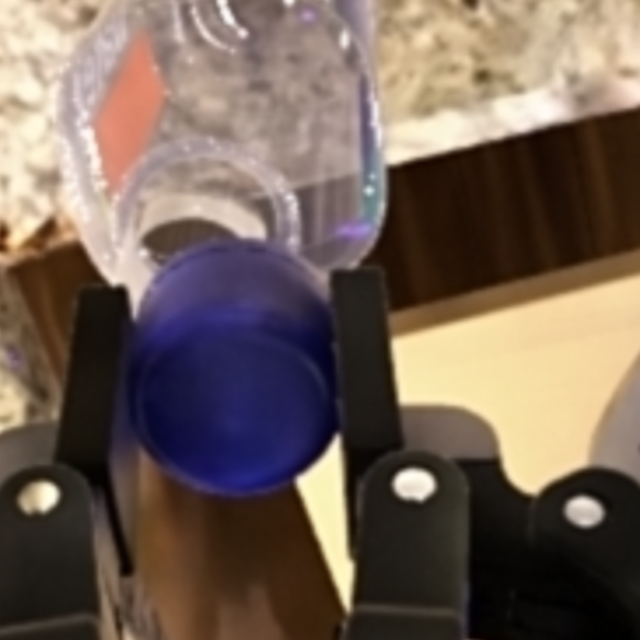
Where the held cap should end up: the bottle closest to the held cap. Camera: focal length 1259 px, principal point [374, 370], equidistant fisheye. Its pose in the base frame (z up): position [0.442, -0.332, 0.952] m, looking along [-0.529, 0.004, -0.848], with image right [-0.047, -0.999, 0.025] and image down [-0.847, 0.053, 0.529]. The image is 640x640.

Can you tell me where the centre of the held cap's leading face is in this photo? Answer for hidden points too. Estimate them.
[238, 330]

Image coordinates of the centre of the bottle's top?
[193, 278]

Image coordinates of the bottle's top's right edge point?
[271, 292]

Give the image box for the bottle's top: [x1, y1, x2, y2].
[115, 207, 271, 346]

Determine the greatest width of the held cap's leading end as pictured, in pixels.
206

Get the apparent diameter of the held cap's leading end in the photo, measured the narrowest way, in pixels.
182

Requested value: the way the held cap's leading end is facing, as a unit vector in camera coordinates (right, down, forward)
[-0.08, -0.49, 0.87]

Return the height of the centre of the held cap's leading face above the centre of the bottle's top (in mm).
15.6

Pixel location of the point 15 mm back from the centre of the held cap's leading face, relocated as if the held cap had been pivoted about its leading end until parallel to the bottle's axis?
[231, 384]

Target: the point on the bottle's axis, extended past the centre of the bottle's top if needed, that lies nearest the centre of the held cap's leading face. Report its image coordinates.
[182, 327]

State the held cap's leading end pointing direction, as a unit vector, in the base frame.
[-0.04, 0.06, -1.00]

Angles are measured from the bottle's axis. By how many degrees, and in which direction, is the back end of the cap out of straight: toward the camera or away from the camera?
3°, toward the camera

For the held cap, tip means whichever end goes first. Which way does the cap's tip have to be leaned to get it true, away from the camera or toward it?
Toward

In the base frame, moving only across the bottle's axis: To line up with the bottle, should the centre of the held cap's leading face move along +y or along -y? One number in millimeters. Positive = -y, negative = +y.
-8.2

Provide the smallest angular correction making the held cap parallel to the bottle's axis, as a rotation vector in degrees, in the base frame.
[-3, -2, 0]

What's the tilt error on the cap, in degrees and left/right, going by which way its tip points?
2° left

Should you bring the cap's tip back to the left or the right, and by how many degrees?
The right, 2°

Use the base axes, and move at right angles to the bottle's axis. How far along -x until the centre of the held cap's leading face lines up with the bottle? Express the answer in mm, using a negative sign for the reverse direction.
-1.1
